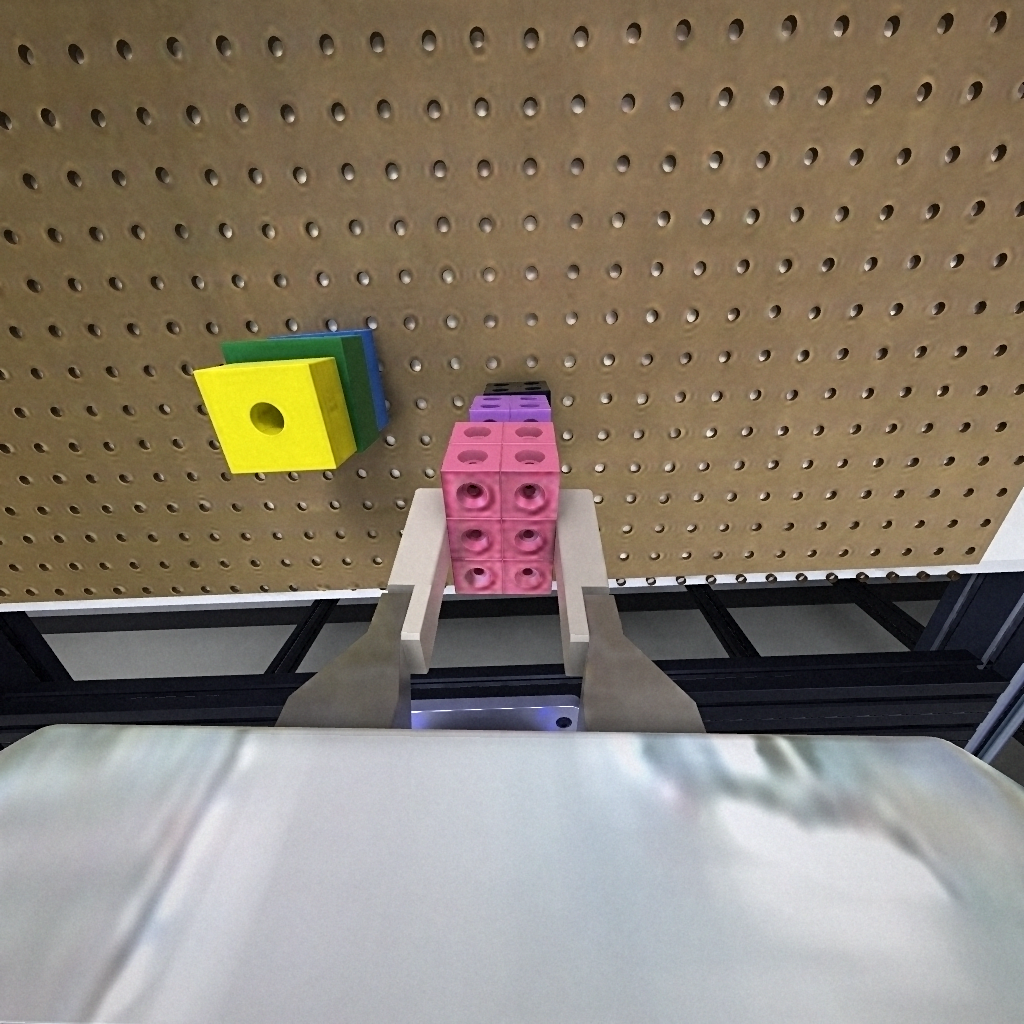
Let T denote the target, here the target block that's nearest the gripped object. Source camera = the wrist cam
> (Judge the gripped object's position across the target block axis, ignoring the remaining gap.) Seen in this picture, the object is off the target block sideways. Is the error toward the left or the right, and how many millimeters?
Toward the left, 2.5 mm
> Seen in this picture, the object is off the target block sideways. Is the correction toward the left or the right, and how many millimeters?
Toward the right, 2.5 mm
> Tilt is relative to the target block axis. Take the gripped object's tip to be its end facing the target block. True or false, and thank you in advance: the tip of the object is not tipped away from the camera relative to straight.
True
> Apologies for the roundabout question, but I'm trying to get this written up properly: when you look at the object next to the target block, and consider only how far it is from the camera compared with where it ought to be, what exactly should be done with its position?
Move it farther from the camera
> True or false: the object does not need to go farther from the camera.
False
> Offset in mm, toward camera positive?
2.5 mm
